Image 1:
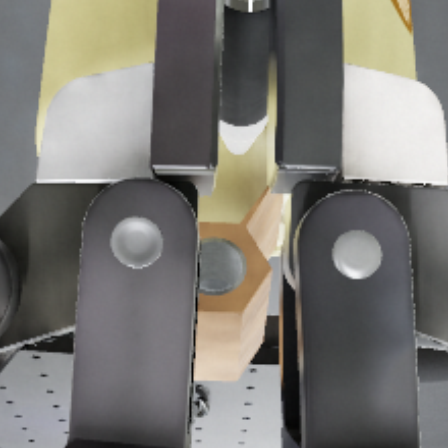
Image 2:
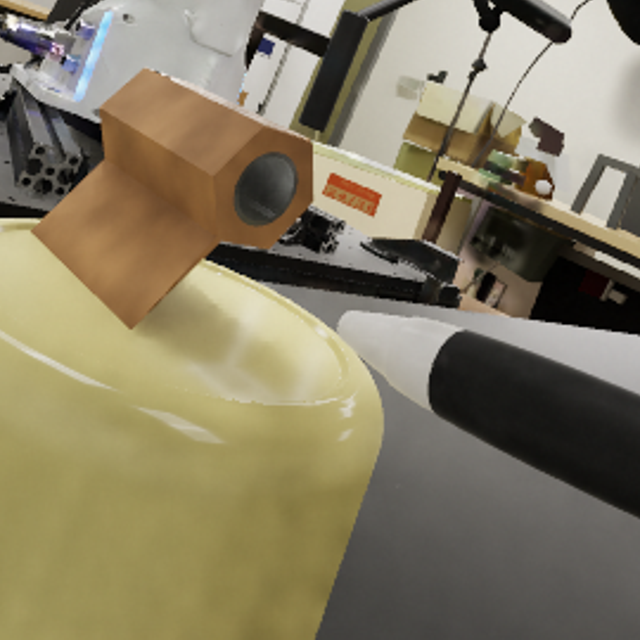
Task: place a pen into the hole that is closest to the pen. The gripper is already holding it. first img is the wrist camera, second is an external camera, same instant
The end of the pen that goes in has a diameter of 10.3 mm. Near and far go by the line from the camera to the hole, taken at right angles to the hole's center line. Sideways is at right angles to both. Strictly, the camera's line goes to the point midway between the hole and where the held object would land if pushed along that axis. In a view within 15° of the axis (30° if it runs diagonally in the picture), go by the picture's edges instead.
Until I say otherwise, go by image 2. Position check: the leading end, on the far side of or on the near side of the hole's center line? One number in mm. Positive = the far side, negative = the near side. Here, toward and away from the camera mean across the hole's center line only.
-1.0

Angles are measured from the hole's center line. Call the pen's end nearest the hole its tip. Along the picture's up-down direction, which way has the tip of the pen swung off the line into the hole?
Downward
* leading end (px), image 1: [238, 144]
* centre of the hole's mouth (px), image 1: [214, 266]
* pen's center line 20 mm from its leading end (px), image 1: [241, 93]
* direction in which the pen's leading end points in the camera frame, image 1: [-0.02, 0.46, 0.89]
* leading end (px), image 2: [346, 325]
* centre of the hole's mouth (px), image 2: [266, 189]
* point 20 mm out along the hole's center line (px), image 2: [345, 234]
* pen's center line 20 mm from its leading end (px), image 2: [464, 377]
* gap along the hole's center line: 29.6 mm
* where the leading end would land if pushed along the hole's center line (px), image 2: [227, 241]
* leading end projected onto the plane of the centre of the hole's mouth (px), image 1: [234, 223]
